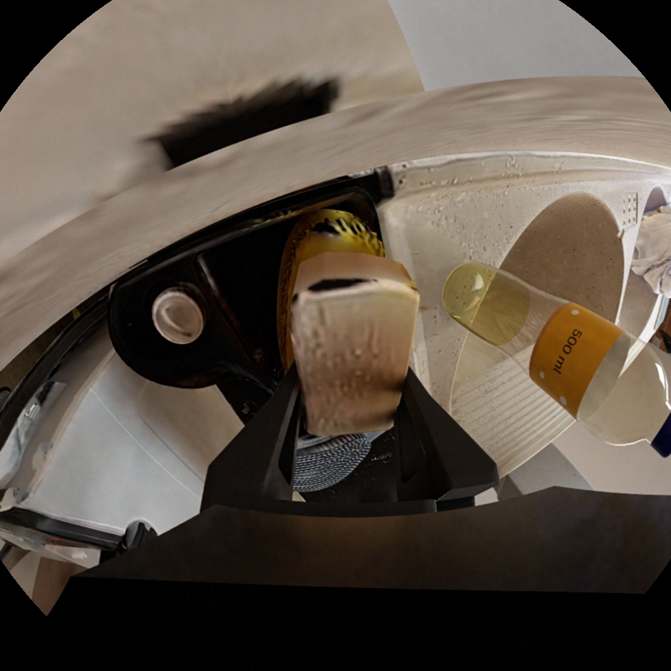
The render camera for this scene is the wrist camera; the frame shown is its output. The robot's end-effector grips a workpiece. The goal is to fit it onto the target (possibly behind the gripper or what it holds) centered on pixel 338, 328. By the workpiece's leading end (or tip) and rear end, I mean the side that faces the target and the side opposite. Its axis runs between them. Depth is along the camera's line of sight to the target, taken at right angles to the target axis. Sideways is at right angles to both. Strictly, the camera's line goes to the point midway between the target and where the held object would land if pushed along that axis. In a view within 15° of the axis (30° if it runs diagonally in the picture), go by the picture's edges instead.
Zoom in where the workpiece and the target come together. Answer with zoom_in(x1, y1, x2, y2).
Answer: zoom_in(210, 150, 590, 530)
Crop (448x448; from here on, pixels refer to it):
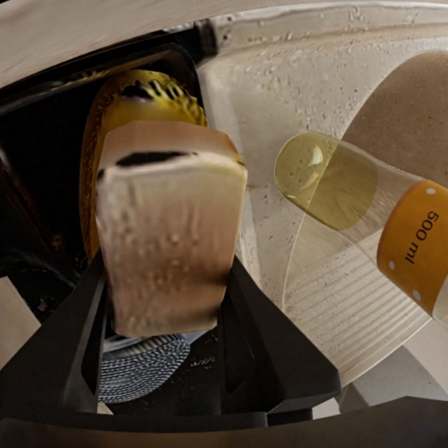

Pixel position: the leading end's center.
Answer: (163, 219)

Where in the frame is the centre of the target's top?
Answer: (152, 210)

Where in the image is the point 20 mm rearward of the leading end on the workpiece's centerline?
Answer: (164, 253)

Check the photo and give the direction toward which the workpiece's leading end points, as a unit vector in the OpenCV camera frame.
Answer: [0.02, -0.62, 0.78]

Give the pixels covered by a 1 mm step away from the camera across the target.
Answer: 1.8

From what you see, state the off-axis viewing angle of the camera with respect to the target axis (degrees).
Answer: 29°

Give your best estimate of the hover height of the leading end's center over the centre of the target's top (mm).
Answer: 20.7 mm

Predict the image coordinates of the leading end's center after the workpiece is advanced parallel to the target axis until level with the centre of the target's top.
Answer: (151, 200)

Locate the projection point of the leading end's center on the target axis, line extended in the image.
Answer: (164, 231)

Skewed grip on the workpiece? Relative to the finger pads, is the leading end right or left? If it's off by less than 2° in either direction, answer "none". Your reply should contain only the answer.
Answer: none

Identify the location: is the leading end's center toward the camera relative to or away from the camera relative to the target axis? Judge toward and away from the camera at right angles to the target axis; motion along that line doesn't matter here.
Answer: toward

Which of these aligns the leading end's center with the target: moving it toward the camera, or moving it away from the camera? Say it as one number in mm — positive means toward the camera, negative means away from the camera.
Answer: -5.0

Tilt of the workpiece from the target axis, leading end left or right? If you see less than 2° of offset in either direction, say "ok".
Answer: right

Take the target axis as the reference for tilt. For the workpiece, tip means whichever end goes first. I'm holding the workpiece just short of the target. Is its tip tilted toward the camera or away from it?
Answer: Toward the camera.

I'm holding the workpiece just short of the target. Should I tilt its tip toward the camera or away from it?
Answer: Away from the camera.
